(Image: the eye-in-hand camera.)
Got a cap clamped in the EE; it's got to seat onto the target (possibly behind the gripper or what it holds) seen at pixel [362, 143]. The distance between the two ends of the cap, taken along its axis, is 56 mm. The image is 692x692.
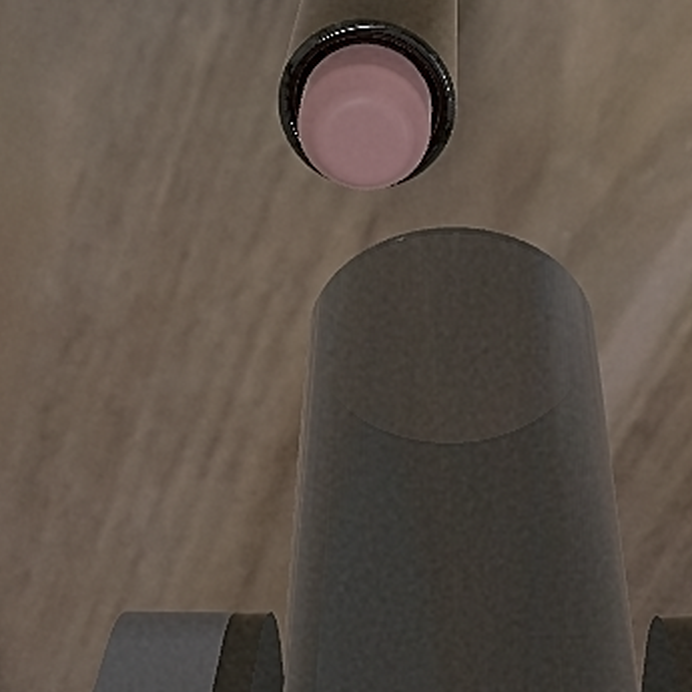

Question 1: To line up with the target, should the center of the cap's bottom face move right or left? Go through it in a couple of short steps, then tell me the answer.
Leading end at [451, 343], target at [362, 143]
Gap along the axis ≈ 34.8 mm
Pushed straight on, it lands at [454, 117]
Its miss has a component of 89.8 px right
Scale that way ≈ 11.79 px/mm
Offset = 89.8 / 11.79 = 7.6 mm
Final answer: left
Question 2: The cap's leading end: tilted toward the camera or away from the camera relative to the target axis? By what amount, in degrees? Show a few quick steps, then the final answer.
If it were straight, the cap would be seen about 33° from end-on
It's seen about 41° from end-on
Its rear end leans 41 - 33 = 8° away from the camera, so its leading end points toward the camera
Final answer: 8° toward
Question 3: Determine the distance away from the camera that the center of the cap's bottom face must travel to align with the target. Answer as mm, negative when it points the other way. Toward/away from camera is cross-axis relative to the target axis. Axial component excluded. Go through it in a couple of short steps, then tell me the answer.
Leading end at [451, 343], target at [362, 143]
Gap along the axis ≈ 34.8 mm
Pushed straight on, it lands at [454, 117]
Its miss has a component of 32.6 px toward the camera
Scale that way ≈ 11.05 px/mm
Offset = 32.6 / 11.05 = 3.0 mm
Final answer: 3.0
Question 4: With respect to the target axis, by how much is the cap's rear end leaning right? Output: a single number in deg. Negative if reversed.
2
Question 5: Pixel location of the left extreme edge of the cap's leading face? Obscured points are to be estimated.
[307, 336]
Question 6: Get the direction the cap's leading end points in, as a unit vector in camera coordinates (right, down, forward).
[0.00, -0.73, 0.69]
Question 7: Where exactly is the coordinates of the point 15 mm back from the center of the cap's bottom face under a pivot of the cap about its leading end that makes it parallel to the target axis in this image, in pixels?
[448, 489]
